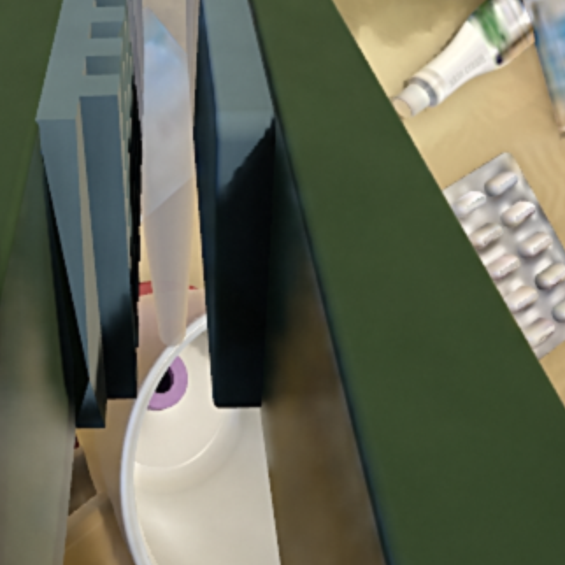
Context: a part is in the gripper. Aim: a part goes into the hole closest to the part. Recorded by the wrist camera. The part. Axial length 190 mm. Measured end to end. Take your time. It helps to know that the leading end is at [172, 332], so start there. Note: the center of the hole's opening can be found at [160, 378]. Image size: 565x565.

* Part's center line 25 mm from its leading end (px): [171, 318]
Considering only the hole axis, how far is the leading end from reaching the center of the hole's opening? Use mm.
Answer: Unclear when looking along the axis: about 51 to 82 mm. A look from the side would settle it.
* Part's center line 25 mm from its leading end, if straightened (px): [178, 321]
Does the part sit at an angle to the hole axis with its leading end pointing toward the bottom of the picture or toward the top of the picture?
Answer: Down
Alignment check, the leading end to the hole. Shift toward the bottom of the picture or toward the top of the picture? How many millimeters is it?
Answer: Down, 7 mm
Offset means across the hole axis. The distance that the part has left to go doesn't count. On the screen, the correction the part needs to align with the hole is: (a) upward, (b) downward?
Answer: (b) downward
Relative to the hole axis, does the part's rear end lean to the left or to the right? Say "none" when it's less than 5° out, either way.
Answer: none
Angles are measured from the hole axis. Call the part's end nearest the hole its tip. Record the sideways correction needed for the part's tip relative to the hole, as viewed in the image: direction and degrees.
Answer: Left, 4°
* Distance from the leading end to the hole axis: 7 mm
